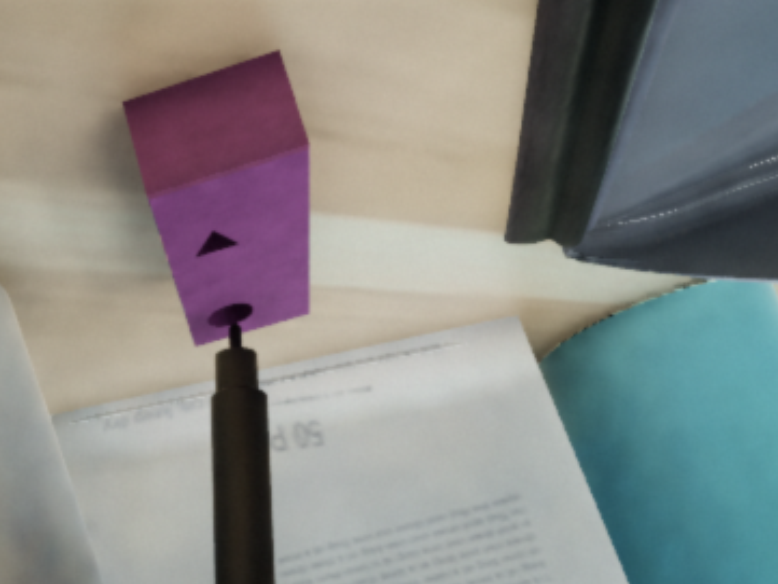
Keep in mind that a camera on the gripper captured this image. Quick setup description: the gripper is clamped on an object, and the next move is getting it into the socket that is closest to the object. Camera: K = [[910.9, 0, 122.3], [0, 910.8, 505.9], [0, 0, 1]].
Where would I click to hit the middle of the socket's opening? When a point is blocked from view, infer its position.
(230, 315)
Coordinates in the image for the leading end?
(234, 323)
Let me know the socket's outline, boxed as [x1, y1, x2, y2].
[207, 303, 253, 326]
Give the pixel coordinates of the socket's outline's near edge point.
(227, 305)
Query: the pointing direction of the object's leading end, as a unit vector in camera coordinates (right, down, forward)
[0.00, -0.97, 0.25]
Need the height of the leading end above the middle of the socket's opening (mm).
2.9
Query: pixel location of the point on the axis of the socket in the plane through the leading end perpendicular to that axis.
(233, 328)
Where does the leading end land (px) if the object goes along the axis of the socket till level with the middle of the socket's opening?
(231, 310)
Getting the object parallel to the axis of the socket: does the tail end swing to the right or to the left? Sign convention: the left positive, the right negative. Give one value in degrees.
-12
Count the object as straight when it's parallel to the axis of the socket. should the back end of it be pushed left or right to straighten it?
right
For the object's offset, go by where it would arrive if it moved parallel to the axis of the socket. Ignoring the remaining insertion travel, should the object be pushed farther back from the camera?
Yes.
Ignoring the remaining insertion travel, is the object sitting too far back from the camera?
No.
